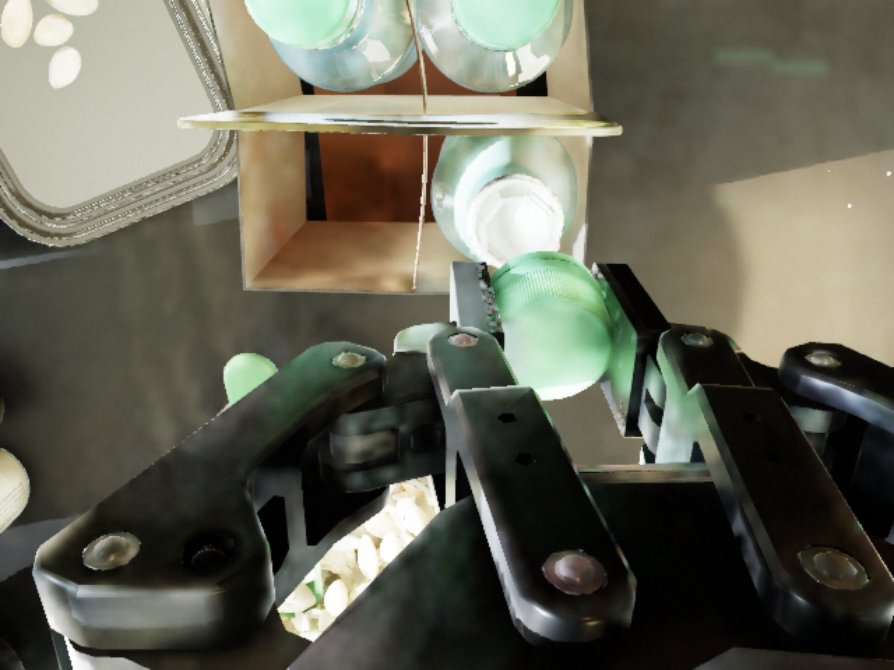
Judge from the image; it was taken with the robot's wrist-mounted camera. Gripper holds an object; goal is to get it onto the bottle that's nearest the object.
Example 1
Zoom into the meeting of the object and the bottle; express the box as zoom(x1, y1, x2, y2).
zoom(390, 200, 650, 460)
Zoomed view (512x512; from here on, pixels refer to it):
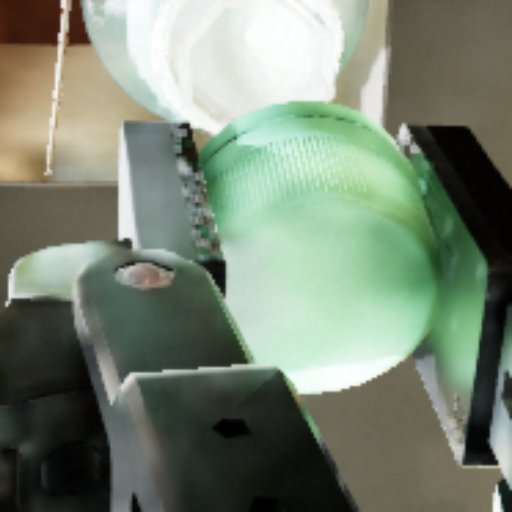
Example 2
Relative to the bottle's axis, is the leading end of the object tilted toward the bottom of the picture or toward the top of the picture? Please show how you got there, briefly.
Leading end at (294, 197)
10 mm back along its center line: (308, 250)
If it were straight, that would be at (304, 224)
The difference has a component of 27.5 px toward the bottom of the picture
At about 9.19 px/mm, that's 27.5 / 9.19 = 3.0 mm
Its back end leans asin(3.0 / 10) = 17° that way, so its leading end points toward the top of the picture
So: Up
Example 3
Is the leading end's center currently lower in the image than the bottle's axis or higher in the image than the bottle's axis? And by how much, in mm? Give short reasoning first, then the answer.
Leading end at (294, 197), bottle at (256, 71)
Gap along the axis ≈ 31.7 mm
Pushed straight on, it lands at (270, 128)
Its miss has a component of 56.6 px toward the bottom of the picture
Scale that way ≈ 7.66 px/mm
Offset = 56.6 / 7.66 = 7.4 mm
So: Lower, 7.4 mm
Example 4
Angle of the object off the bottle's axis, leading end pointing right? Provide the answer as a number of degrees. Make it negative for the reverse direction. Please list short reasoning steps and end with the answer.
Leading end at (294, 197)
10 mm back along its center line: (308, 250)
If it were straight, that would be at (304, 224)
The difference has a component of 5.7 px right
At about 9.72 px/mm, that's 5.7 / 9.72 = 0.6 mm
Its back end leans asin(0.6 / 10) = 3° that way, so its leading end points left
So: -3
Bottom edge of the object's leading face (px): (285, 288)
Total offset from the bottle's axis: 7.7 mm
